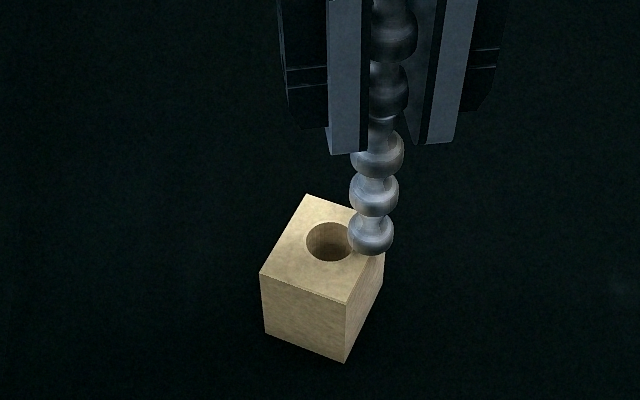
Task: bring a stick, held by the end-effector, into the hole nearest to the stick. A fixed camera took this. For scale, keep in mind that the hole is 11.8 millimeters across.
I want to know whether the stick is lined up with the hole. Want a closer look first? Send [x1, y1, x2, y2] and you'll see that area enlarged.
[280, 140, 470, 330]
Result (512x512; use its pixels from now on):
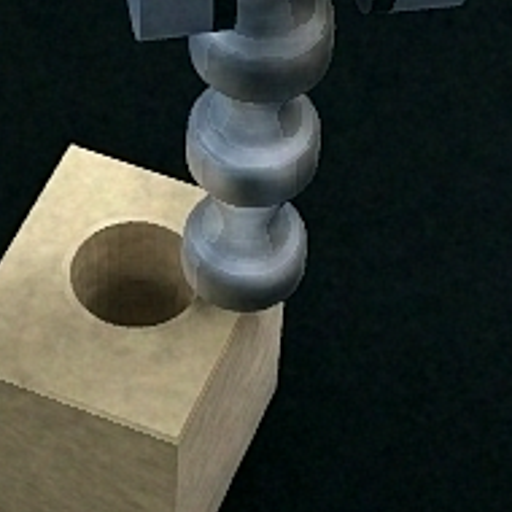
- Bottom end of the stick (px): (242, 262)
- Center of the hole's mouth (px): (135, 273)
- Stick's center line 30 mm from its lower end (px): (260, 51)
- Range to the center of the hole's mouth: 20.0 cm
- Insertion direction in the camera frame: [0.01, 0.64, 0.77]
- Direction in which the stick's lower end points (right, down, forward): [0.00, 0.58, 0.81]
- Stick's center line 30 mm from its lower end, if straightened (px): (258, 30)
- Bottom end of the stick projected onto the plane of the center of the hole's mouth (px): (242, 265)
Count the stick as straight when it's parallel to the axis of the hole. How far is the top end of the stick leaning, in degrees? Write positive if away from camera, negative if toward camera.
-4°
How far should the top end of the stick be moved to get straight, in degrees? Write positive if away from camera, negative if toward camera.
+4°
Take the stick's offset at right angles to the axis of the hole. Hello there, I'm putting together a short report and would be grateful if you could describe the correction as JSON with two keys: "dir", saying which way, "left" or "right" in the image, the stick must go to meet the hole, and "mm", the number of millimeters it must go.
{"dir": "left", "mm": 9.4}
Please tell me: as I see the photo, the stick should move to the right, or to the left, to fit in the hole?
To the left
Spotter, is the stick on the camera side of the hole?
No
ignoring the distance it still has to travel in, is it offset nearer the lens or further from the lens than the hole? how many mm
further from the lens, 1.3 mm
